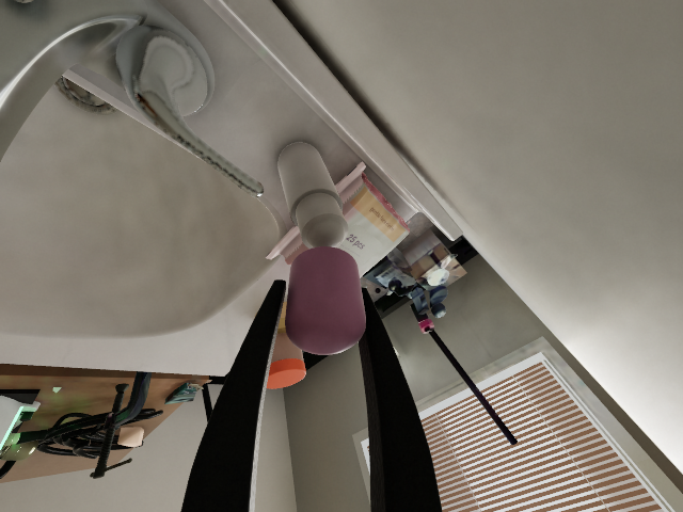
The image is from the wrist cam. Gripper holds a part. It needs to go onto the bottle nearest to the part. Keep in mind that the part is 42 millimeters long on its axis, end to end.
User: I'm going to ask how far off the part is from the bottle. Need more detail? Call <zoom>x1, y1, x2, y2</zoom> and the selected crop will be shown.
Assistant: <zoom>260, 230, 370, 340</zoom>
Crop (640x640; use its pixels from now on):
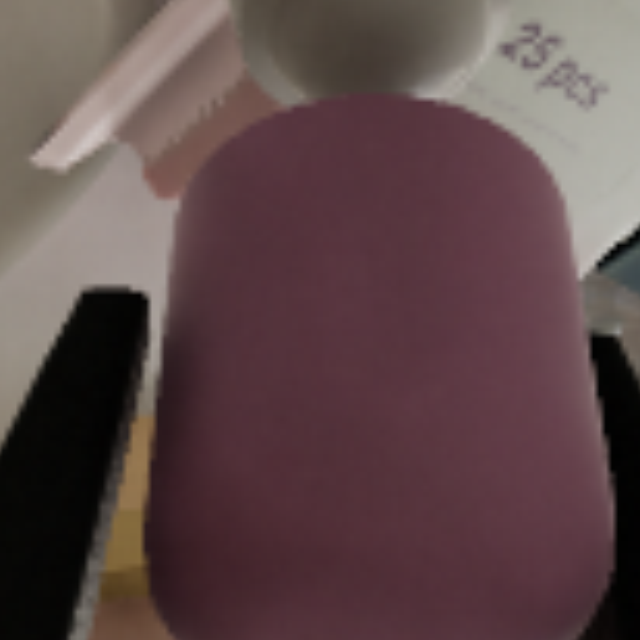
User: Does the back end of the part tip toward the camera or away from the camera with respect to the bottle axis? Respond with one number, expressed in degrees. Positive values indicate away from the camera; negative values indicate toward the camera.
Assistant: -7
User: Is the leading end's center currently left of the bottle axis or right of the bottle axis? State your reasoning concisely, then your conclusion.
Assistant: Leading end at [373, 244], bottle at [403, 87]
Gap along the axis ≈ 19.8 mm
Pushed straight on, it lands at [328, 101]
Its miss has a component of 75.8 px left
Scale that way ≈ 9.75 px/mm
Offset = 75.8 / 9.75 = 7.8 mm
Answer: Left
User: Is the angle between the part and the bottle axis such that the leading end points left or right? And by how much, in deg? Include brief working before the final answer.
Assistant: Leading end at [373, 244]
30 mm back along its center line: [381, 515]
If it were straight, that would be at [459, 521]
The difference has a component of 70.2 px left
At about 12.72 px/mm, that's 70.2 / 12.72 = 5.5 mm
Its back end leans asin(5.5 / 30) = 11° that way, so its leading end points right
Answer: Right, 11 degrees
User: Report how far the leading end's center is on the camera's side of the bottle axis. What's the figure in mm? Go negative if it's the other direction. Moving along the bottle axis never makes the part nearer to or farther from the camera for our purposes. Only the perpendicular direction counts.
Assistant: 1.5
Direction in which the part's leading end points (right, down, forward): [-0.07, -0.66, 0.75]
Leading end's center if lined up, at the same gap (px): [454, 227]
